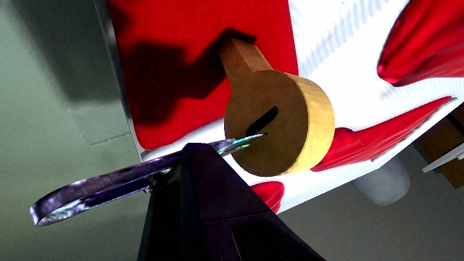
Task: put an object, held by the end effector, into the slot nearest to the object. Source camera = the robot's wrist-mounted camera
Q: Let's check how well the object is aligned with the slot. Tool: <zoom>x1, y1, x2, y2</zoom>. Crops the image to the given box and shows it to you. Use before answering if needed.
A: <zoom>210, 90, 310, 190</zoom>
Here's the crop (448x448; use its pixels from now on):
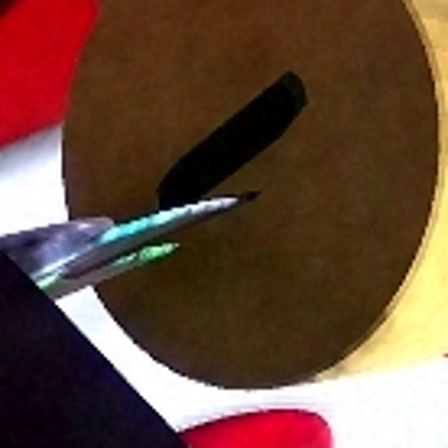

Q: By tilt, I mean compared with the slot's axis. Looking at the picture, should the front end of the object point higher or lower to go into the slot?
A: lower

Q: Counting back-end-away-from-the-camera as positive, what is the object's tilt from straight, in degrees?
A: -5 degrees

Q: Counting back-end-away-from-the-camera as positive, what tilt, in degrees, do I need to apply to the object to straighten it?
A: 5 degrees
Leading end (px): [225, 216]
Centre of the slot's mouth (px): [228, 148]
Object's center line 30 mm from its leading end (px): [60, 272]
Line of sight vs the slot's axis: 38 degrees
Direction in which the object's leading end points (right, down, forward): [0.62, -0.17, 0.76]

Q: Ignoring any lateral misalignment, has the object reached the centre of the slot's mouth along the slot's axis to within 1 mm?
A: Yes
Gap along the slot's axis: 0.0009 m
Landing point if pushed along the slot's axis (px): [230, 216]
